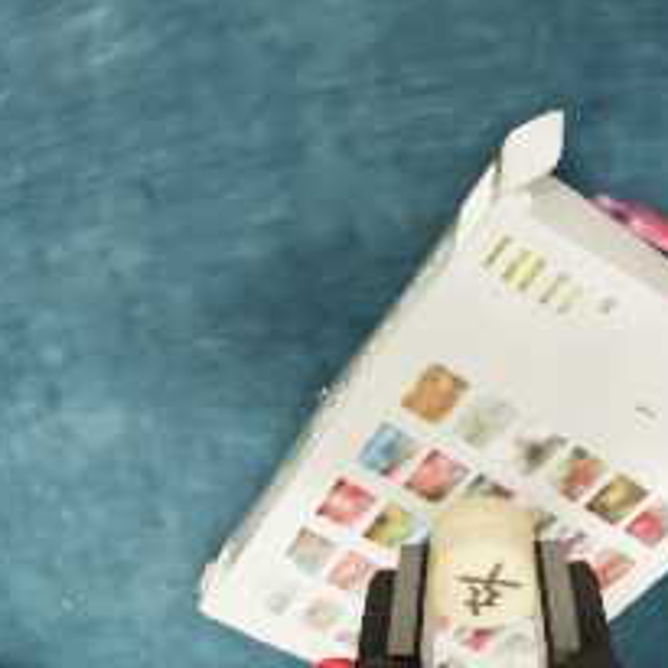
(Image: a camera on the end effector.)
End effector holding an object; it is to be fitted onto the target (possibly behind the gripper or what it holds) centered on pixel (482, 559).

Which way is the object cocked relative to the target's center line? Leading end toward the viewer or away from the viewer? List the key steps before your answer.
If it were straight, the object would be seen about 42° from end-on
It's seen about 37° from end-on
Its back end leans 42 - 37 = 5° toward the viewer, so its leading end points away from the viewer
=> Away

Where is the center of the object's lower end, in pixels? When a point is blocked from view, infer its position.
(482, 563)

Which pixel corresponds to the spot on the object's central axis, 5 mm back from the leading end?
(482, 575)

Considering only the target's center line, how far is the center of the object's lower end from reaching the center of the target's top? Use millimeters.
2.0 mm

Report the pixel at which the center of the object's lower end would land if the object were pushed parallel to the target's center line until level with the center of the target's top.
(482, 557)

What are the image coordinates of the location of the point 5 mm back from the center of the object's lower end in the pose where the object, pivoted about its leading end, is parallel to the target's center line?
(482, 577)
